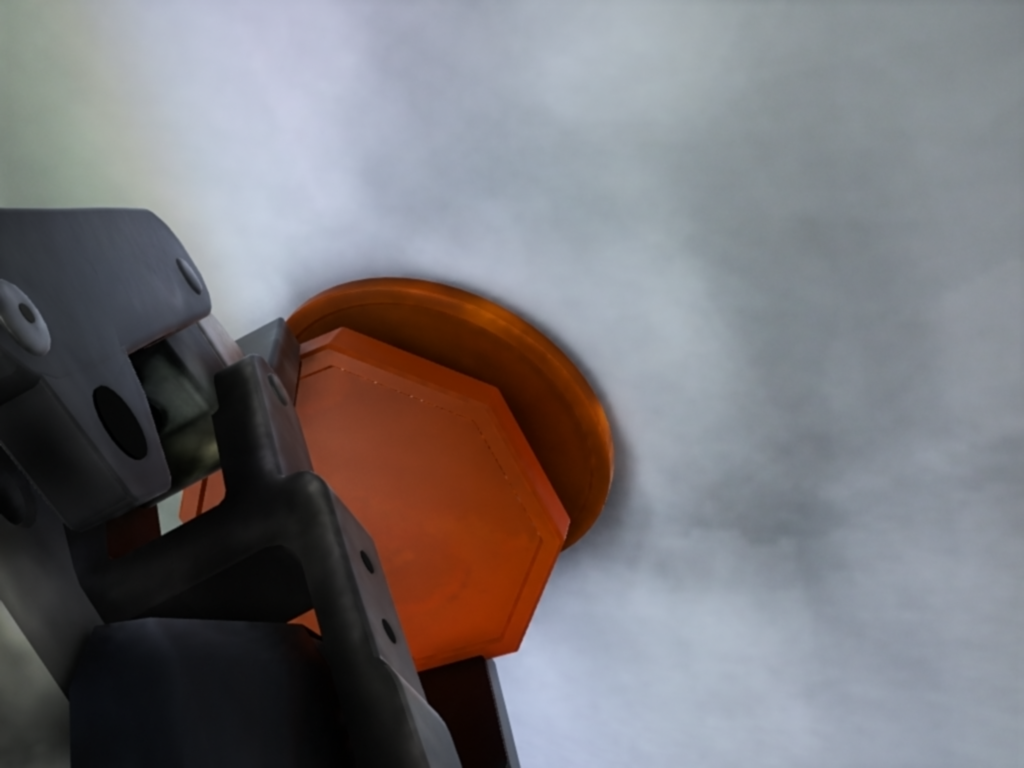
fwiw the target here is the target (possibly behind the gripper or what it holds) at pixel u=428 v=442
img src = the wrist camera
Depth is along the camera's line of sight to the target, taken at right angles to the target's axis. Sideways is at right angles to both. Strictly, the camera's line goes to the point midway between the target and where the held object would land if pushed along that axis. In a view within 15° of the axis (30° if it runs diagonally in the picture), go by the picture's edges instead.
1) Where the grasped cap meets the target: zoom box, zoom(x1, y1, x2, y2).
zoom(90, 138, 720, 768)
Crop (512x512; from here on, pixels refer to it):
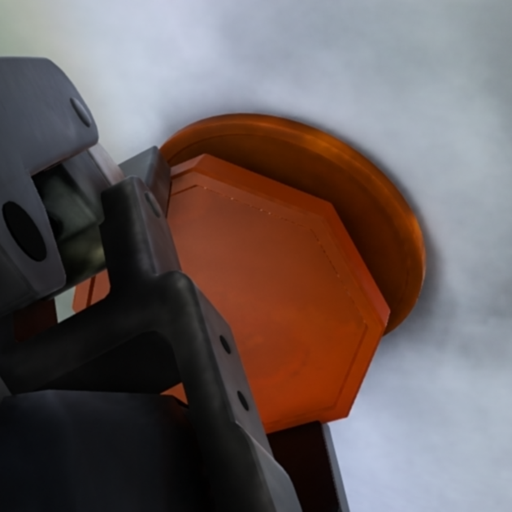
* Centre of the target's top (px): (275, 247)
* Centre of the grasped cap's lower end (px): (232, 299)
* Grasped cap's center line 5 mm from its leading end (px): (225, 312)
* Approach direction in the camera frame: [0.29, -0.62, 0.73]
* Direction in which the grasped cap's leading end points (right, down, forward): [0.20, -0.45, 0.87]
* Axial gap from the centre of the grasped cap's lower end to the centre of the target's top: 13 mm
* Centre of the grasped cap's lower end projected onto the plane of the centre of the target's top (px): (255, 258)
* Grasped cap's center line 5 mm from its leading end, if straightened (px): (223, 316)

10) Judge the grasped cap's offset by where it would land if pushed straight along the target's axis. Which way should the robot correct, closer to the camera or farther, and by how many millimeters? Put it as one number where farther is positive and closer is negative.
-6 mm

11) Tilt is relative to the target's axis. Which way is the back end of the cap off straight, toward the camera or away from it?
Toward the camera, by 14°.

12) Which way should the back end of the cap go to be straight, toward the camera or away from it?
Away from the camera, by 14°.
